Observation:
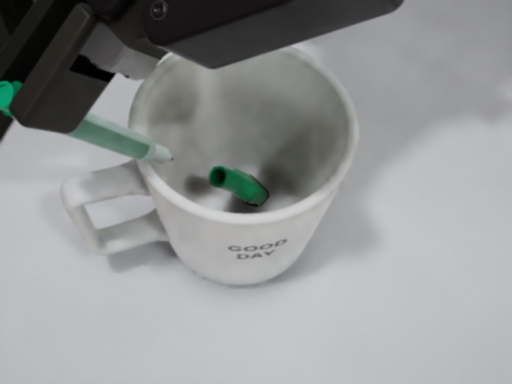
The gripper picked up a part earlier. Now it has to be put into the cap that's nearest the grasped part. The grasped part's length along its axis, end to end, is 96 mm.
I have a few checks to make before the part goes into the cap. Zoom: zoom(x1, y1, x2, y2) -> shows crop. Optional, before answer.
zoom(110, 100, 250, 240)
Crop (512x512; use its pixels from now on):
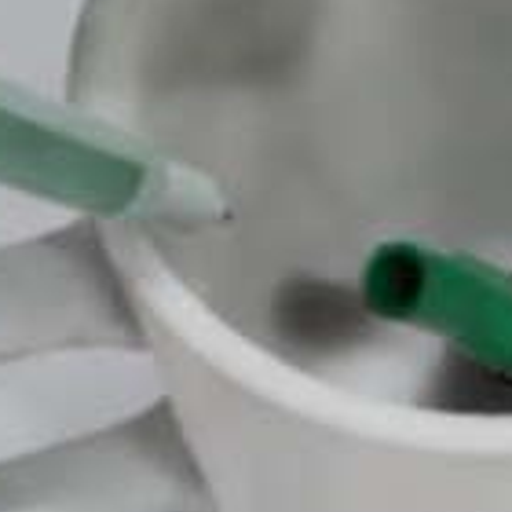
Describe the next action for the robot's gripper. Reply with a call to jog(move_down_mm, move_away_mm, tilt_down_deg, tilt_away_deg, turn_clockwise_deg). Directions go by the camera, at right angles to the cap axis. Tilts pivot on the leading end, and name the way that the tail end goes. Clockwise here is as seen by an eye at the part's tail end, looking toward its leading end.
jog(-0.2, -6.0, 0, -1, 0)
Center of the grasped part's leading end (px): (228,216)
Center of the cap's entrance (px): (395,279)
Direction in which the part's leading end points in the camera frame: [0.37, 0.13, 0.92]
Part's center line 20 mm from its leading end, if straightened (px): (138,181)
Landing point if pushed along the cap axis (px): (355,266)
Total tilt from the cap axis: 1°
